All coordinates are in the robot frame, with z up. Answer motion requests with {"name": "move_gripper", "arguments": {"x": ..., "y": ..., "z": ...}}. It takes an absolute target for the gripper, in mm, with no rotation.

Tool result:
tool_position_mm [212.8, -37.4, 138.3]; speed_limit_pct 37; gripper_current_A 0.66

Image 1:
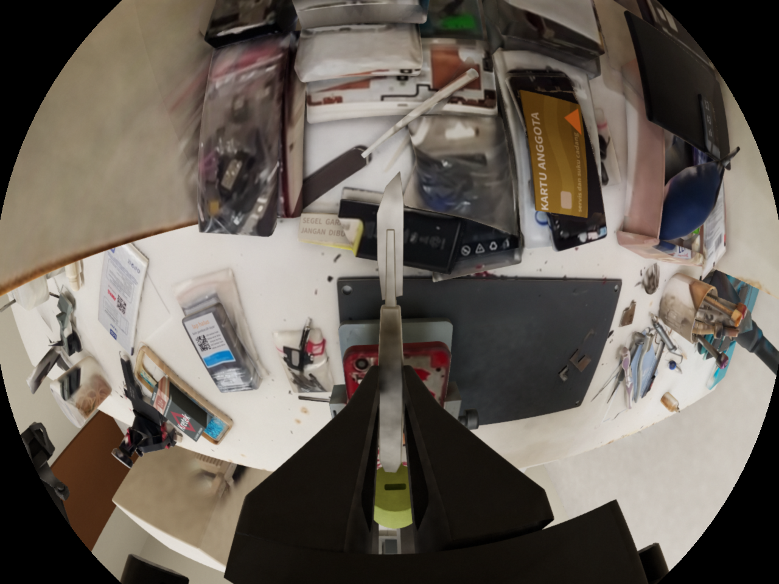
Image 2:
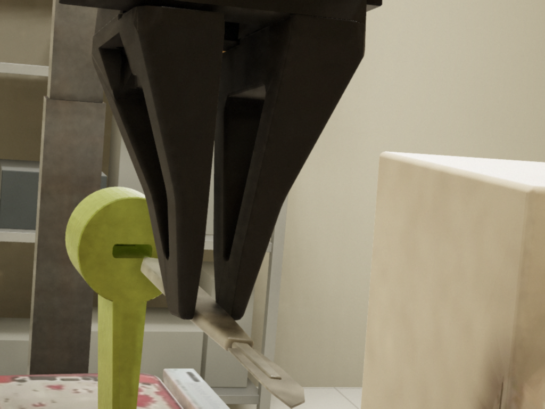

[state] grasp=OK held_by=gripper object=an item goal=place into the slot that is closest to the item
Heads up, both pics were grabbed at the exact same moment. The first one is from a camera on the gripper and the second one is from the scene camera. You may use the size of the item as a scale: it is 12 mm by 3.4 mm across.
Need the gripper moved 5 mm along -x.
{"name": "move_gripper", "arguments": {"x": 207.8, "y": -37.4, "z": 138.3}}
